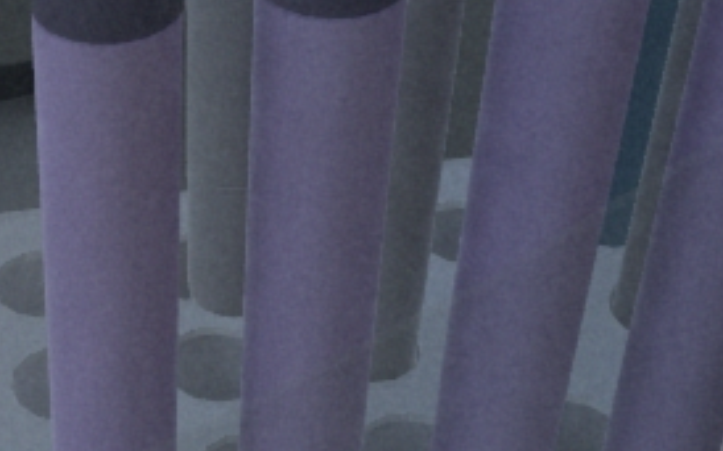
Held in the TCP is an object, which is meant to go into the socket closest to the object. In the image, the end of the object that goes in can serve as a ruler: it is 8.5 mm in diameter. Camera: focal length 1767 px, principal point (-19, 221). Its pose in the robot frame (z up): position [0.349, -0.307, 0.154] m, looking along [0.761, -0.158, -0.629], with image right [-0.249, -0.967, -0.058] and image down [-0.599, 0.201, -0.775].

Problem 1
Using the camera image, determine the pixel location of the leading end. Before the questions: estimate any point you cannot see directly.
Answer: (236, 297)
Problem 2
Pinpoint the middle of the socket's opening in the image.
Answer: (217, 363)
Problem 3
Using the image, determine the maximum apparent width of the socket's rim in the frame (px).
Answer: 109 px
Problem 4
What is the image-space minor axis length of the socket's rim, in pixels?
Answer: 74 px
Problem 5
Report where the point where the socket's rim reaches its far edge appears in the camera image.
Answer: (218, 326)
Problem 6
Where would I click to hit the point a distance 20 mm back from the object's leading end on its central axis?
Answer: (239, 90)
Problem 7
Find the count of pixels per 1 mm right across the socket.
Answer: 11.3
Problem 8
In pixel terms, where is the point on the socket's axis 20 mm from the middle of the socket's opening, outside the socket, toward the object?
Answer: (223, 187)
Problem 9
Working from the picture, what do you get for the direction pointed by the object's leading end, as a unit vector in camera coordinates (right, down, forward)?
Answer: [0.06, 0.86, 0.50]
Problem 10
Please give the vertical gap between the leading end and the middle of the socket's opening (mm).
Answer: 7.4 mm
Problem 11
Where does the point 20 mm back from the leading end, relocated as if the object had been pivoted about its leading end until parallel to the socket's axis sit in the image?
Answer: (245, 110)
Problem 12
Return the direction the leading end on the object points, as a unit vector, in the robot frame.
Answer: [-0.15, 0.04, -0.99]
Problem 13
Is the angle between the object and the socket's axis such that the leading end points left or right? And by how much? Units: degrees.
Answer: Right, 1.4 deg
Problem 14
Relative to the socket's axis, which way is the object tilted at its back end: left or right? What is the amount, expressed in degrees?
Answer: Left, 1.4 deg
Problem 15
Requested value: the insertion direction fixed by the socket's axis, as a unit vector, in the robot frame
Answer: [0.00, 0.00, -1.00]
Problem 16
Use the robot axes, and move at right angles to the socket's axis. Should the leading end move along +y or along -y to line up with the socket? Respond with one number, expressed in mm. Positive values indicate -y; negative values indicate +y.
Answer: -1.6
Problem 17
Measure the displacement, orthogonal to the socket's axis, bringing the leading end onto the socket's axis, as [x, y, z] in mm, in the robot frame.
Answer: [0.0, 1.6, 0.0]
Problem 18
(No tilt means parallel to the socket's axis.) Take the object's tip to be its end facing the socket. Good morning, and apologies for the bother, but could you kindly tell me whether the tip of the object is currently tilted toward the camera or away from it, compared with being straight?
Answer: Toward
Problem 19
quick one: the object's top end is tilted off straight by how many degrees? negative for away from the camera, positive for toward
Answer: -8.8°
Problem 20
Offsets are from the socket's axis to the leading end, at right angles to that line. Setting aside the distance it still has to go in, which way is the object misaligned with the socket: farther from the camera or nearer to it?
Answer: Farther
